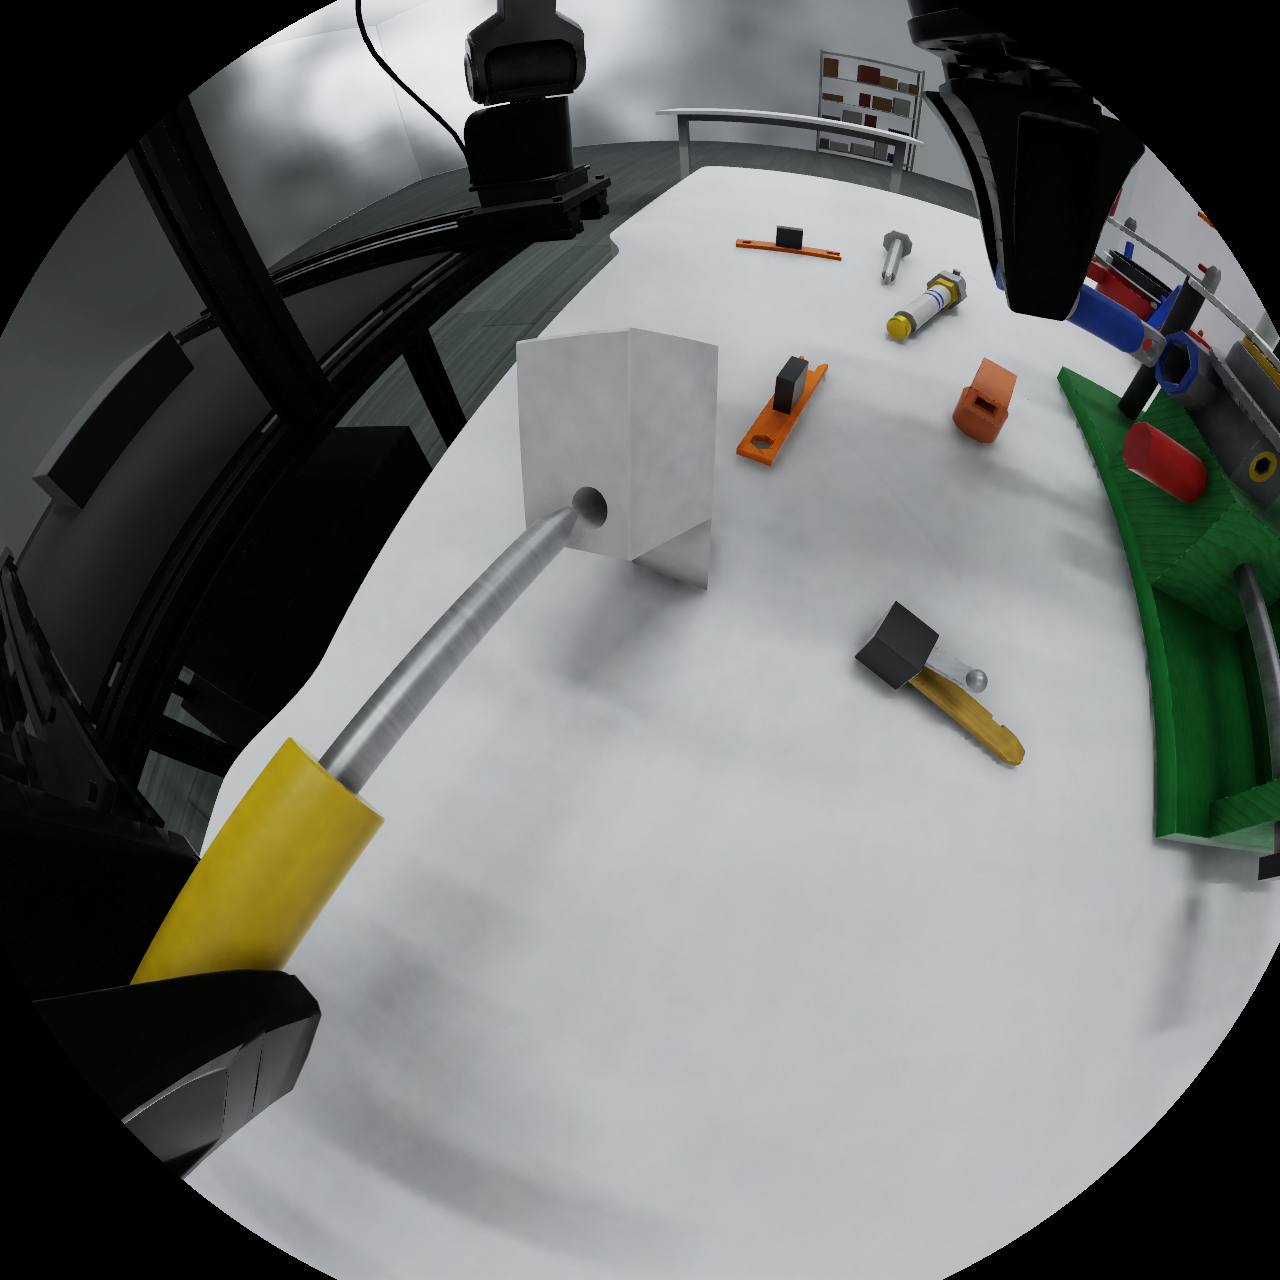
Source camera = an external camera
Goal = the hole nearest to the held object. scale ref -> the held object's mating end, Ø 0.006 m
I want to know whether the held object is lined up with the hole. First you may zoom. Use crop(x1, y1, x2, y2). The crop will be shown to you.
crop(410, 380, 670, 640)
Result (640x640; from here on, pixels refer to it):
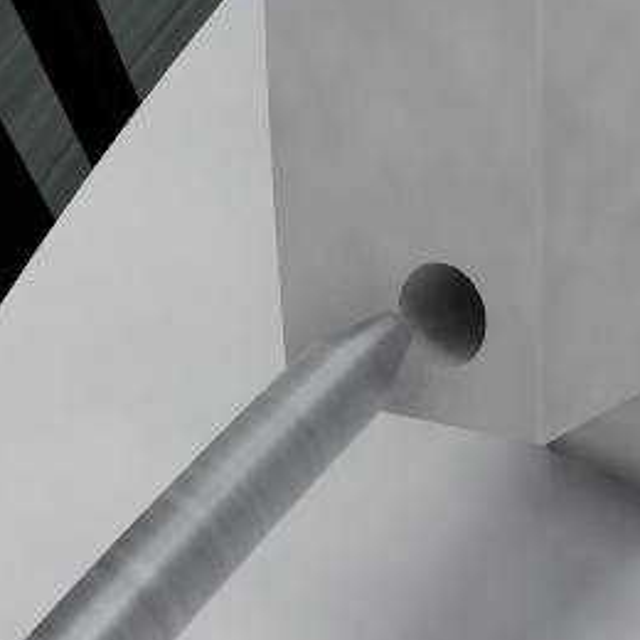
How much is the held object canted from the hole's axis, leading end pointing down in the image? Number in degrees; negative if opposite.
-20
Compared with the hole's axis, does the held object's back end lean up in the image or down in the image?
down
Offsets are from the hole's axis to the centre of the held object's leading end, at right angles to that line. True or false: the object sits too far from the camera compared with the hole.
False
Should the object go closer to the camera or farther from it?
Farther
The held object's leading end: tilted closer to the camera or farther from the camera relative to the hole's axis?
closer
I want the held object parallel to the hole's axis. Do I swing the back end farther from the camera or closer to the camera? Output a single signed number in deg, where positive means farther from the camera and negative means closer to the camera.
-7
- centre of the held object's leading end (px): (397, 325)
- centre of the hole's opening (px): (441, 315)
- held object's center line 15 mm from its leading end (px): (252, 474)
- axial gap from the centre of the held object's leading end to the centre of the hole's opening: 6.7 mm
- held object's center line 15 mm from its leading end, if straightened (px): (226, 390)
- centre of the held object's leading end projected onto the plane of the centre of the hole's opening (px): (459, 304)
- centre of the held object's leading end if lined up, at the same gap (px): (379, 337)
